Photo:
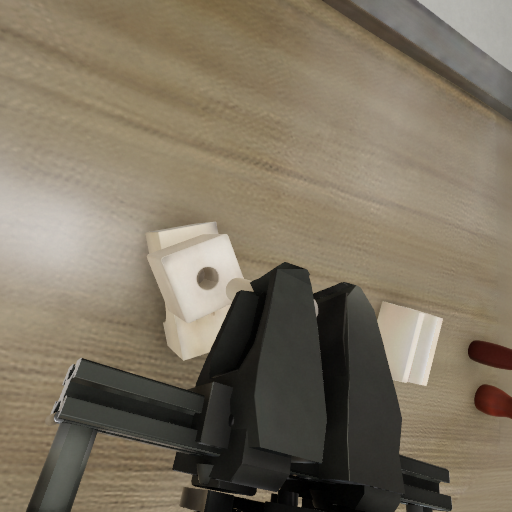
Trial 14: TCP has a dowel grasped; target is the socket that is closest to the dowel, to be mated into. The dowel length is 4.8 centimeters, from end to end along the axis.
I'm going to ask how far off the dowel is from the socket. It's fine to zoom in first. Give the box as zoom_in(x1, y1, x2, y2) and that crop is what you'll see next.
zoom_in(180, 230, 280, 330)
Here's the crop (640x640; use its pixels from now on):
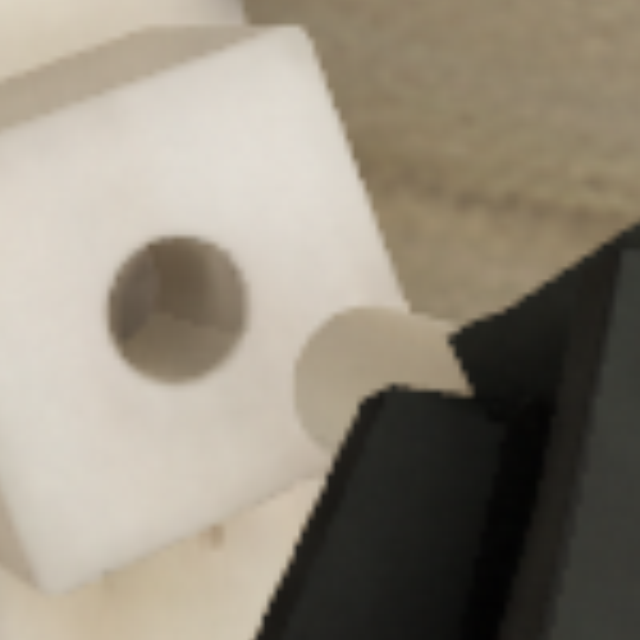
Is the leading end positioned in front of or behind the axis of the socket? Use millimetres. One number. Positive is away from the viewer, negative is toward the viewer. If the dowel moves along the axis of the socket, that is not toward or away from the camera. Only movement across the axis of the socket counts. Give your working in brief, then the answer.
Leading end at (364, 383), socket at (180, 310)
Gap along the axis ≈ 19.8 mm
Pushed straight in, it lands at (240, 347)
Its miss has a component of 68.4 px away from the viewer
Scale that way ≈ 14.44 px/mm
Offset = 68.4 / 14.44 = 4.7 mm
Answer: 4.7
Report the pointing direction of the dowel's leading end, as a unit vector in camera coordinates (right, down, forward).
[-0.42, -0.05, 0.91]
